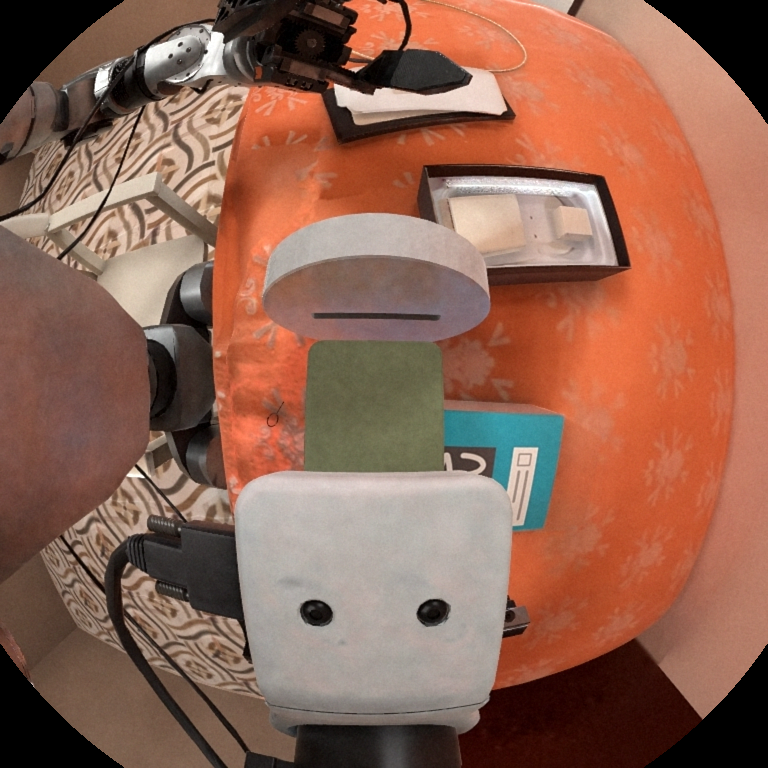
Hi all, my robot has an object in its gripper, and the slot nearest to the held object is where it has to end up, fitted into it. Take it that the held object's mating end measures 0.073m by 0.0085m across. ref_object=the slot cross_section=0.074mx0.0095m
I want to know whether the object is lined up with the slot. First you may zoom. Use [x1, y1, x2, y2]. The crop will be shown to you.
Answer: [220, 210, 500, 490]
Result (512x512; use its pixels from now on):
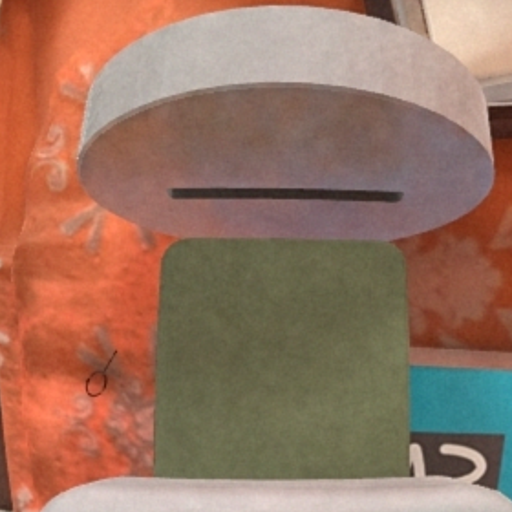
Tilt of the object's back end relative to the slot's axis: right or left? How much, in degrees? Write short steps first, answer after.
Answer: Leading end at [284, 240]
50 mm back along its center line: [282, 409]
If it were straight, that would be at [281, 410]
The difference has a component of 0.5 px right
At about 3.51 px/mm, that's 0.5 / 3.51 = 0.1 mm
Its back end leans asin(0.1 / 50) = 0° that way
Final answer: 0°
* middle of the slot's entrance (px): [285, 193]
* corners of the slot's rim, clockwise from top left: [164, 188], [405, 192], [399, 202], [170, 198]
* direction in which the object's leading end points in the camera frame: [0.01, -0.98, 0.17]
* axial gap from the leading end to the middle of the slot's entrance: 16.1 mm
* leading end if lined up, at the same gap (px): [284, 243]
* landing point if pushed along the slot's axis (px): [284, 190]
